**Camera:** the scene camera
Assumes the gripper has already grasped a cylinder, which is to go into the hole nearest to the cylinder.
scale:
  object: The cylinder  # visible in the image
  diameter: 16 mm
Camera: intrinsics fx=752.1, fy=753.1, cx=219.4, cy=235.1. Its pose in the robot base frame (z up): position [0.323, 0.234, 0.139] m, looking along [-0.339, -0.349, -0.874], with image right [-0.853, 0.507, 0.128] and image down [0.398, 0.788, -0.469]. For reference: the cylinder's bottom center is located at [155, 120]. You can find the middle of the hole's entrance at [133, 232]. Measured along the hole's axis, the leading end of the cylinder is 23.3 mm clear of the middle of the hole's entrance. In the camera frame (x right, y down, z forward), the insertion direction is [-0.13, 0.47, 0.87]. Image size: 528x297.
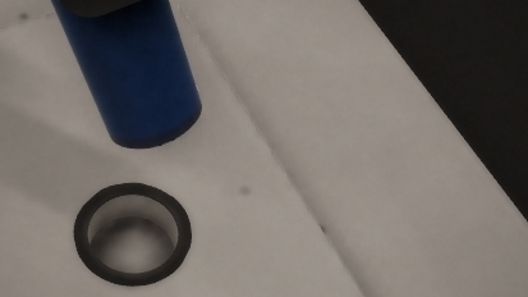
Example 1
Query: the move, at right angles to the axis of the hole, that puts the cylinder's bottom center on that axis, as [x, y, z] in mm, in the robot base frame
[6.6, 6.0, 0.0]
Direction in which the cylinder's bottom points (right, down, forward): [0.25, 0.70, 0.67]
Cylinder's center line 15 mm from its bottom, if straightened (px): [161, 58]
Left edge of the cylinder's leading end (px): [109, 130]

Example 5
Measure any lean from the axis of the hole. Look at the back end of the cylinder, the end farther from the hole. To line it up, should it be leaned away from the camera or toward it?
Toward it
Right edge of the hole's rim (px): [178, 235]

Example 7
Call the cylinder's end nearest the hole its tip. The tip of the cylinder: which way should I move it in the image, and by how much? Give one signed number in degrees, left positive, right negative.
22°

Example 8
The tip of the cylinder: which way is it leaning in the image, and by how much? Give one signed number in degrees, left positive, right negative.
-22°

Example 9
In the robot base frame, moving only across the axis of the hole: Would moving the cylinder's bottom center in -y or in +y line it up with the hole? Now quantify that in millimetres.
+y, 6.0 mm

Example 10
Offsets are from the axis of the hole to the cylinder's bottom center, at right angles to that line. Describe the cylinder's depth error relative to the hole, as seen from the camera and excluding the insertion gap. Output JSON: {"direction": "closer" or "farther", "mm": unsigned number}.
{"direction": "farther", "mm": 8.6}

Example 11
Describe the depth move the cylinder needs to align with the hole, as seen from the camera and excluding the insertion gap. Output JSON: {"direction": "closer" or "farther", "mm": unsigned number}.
{"direction": "closer", "mm": 8.6}

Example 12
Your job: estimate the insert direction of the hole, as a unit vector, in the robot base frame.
[0.00, 0.00, -1.00]
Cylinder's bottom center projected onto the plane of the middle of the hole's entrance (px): [149, 193]
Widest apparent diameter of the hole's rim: 91 px
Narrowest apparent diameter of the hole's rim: 79 px

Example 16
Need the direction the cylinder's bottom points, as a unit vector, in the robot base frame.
[-0.16, 0.45, -0.88]
